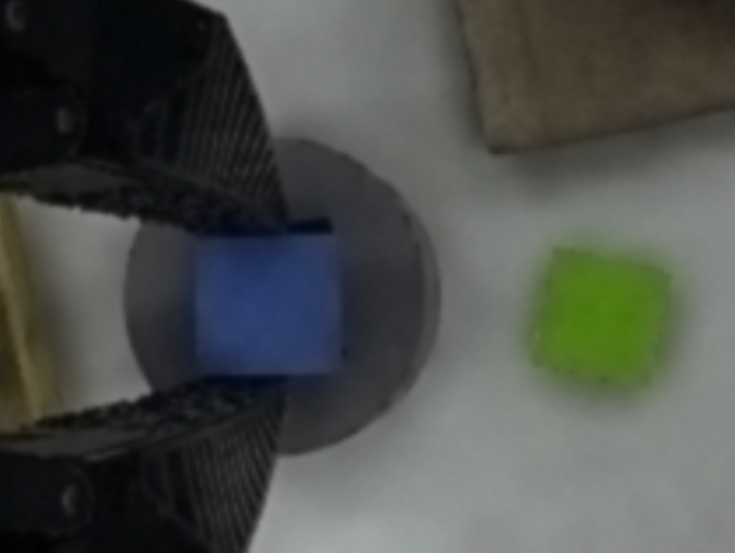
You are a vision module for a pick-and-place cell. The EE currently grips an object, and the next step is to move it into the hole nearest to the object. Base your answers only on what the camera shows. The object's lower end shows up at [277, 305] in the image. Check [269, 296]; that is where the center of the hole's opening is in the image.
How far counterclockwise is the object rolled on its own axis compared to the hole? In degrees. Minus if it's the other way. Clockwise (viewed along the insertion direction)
-6
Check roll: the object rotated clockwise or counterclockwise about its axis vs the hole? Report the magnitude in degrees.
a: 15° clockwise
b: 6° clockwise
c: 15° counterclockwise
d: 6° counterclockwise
b
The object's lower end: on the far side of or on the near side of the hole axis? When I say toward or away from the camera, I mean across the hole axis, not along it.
Near side
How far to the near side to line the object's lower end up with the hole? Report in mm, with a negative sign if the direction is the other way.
-3.6
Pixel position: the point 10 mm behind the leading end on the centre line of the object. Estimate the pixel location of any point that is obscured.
[263, 305]
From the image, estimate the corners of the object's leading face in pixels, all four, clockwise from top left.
[215, 242], [340, 237], [342, 369], [218, 372]
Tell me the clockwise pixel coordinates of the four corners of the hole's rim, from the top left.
[196, 235], [330, 216], [345, 359], [211, 375]
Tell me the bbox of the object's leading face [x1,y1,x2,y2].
[215, 237, 342, 372]
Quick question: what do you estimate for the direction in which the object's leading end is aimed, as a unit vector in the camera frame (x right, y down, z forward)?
[-0.05, -0.06, 1.00]
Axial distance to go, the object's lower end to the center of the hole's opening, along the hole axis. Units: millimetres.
Hard to tell at this size: roughly 2 to 25 mm. A closer look would settle it.
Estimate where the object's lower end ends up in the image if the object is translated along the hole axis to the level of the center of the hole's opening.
[287, 305]
